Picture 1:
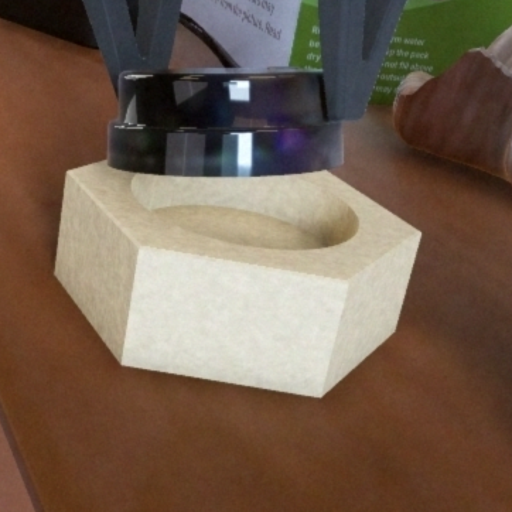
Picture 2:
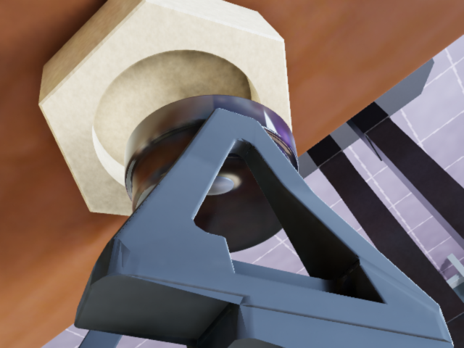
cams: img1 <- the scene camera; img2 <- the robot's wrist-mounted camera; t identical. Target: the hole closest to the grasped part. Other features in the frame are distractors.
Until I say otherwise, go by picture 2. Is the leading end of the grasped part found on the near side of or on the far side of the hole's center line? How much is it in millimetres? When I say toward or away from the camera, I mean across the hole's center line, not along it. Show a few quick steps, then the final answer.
Picture 2: leading end at (211, 161), hole at (181, 131)
Picture 1: leading end at (225, 161), hole at (245, 200)
Let g be the gap along the axis, d the offset away from picture 2's camera, and s the offset to the right in picture 2
s ≈ 6.7 mm
In picture 2 it looks 13.7 mm out along the axis: 0.54 g + 0.84 d - 0.03 s = 13.7
In picture 1 it looks 9.2 mm out along the axis: 0.94 g - 0.05 d - 0.34 s = 9.2
Solving: g = 12.7 mm, d = 8.4 mm
Final answer: far side, 8.4 mm

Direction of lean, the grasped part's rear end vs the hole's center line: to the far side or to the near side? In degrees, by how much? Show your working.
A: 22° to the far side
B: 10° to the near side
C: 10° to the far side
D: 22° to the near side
If it were straight, the grasped part would be seen about 37° from end-on
It's seen about 47° from end-on
Its rear end leans 47 - 37 = 10° to the far side, so its leading end points to the near side
Final answer: C
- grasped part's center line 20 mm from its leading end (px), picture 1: (225, 84)
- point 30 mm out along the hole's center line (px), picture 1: (266, 96)
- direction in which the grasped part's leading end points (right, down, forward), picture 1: [0.00, 0.98, 0.19]
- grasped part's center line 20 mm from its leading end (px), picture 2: (215, 204)
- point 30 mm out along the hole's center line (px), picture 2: (197, 178)
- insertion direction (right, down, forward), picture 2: [-0.26, -0.58, 0.77]
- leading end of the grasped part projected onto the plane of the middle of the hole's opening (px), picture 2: (204, 143)
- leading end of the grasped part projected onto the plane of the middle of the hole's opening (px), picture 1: (217, 205)
